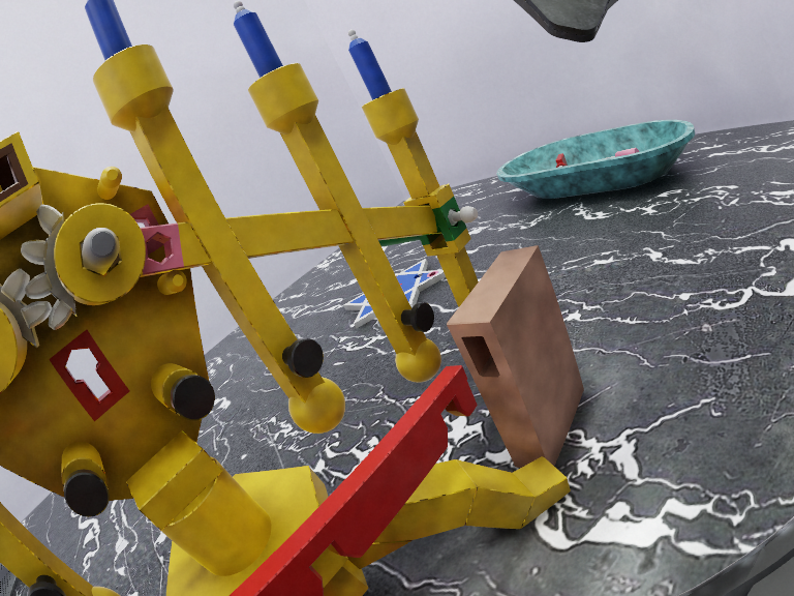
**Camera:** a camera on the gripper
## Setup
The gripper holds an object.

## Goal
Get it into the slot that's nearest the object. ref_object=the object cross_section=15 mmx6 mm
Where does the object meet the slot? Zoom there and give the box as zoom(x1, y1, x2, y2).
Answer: zoom(330, 280, 630, 580)
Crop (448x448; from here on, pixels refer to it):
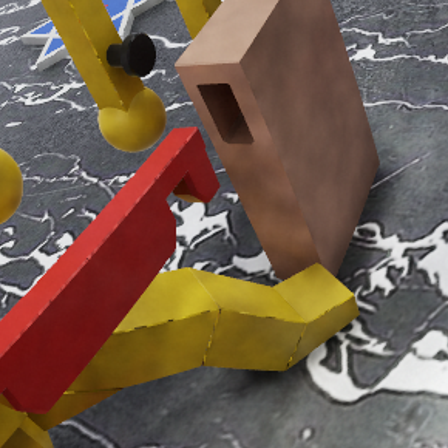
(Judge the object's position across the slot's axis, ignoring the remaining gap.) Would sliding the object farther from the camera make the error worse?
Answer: No
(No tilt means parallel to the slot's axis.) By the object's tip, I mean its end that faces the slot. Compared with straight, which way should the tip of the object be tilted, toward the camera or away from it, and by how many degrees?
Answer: Toward the camera, 6.7°
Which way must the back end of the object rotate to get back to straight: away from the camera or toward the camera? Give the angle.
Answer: Away from the camera, 6.7°
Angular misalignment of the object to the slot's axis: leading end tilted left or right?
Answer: right
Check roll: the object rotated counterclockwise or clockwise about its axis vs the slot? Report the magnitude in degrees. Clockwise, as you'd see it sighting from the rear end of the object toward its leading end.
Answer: counterclockwise, 2.1°
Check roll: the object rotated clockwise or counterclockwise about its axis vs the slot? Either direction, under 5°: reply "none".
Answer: none
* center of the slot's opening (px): (226, 115)
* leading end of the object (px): (199, 157)
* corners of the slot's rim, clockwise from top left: (196, 84), (228, 83), (256, 144), (224, 143)
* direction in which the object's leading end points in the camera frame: [0.56, -0.45, 0.69]
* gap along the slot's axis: 16.0 mm
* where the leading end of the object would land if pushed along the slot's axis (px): (232, 106)
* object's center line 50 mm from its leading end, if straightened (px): (52, 365)
